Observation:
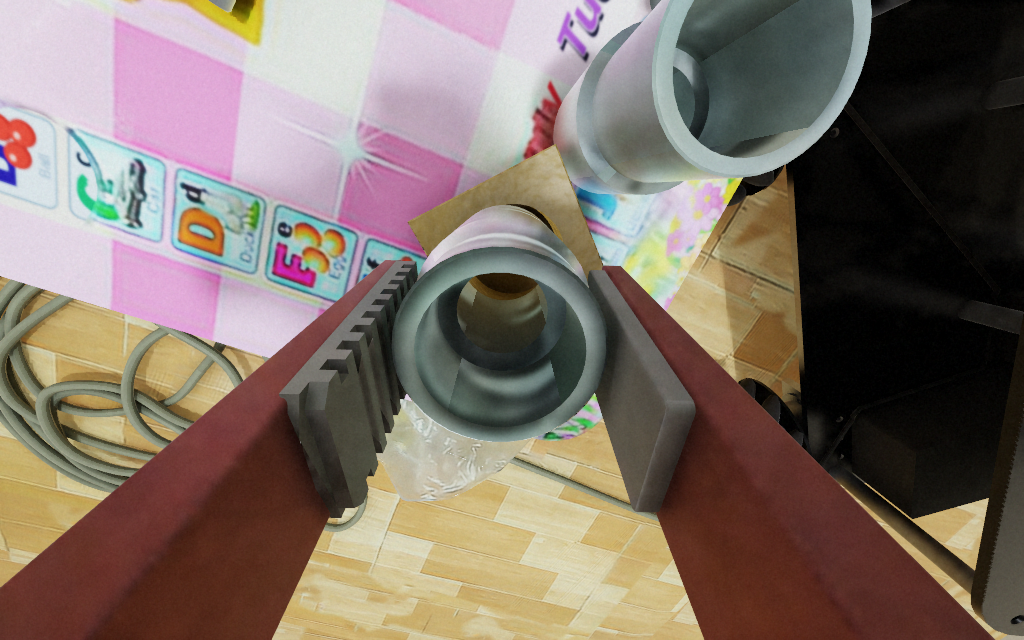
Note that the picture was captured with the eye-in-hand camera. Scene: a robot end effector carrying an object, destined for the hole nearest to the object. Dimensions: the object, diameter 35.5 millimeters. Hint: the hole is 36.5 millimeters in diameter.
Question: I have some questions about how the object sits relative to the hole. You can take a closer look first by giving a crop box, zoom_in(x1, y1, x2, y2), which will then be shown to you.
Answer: zoom_in(350, 200, 600, 450)
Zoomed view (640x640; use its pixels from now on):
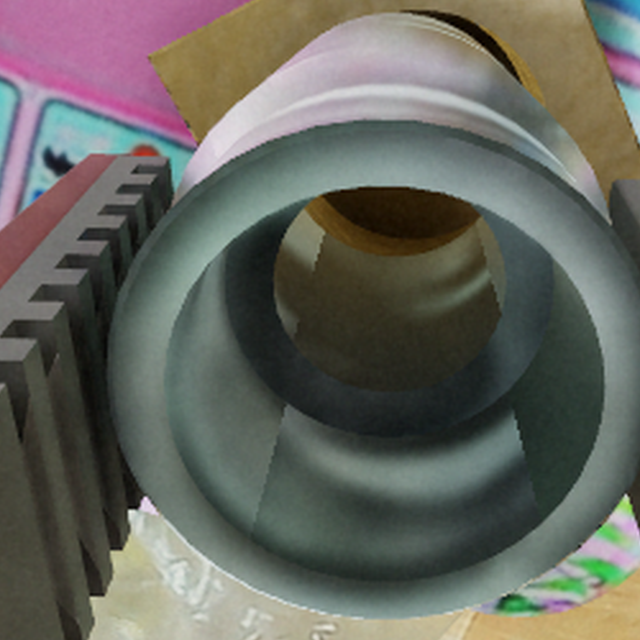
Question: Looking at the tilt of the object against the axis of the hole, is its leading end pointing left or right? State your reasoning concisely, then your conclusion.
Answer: Leading end at [395, 151]
50 mm back along its center line: [390, 271]
If it were straight, that would be at [410, 263]
The difference has a component of 20.4 px left
At about 12.2 px/mm, that's 20.4 / 12.2 = 1.7 mm
Its back end leans asin(1.7 / 50) = 2° that way, so its leading end points right
So: right
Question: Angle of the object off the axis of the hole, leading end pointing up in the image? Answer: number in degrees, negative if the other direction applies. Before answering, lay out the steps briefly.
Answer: Leading end at [395, 151]
50 mm back along its center line: [390, 271]
If it were straight, that would be at [410, 263]
The difference has a component of 7.3 px down in the image
At about 11.63 px/mm, that's 7.3 / 11.63 = 0.6 mm
Its back end leans asin(0.6 / 50) = 1° that way, so its leading end points up in the image
So: 1
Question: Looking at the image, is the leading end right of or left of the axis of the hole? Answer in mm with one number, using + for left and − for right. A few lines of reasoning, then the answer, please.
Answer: Leading end at [395, 151], hole at [419, 150]
Gap along the axis ≈ 2.6 mm
Pushed straight in, it lands at [394, 148]
Its miss has a component of 24.6 px left
Scale that way ≈ 7.27 px/mm
Offset = 24.6 / 7.27 = 3.4 mm
So: 3.4
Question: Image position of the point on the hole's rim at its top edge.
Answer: [419, 9]
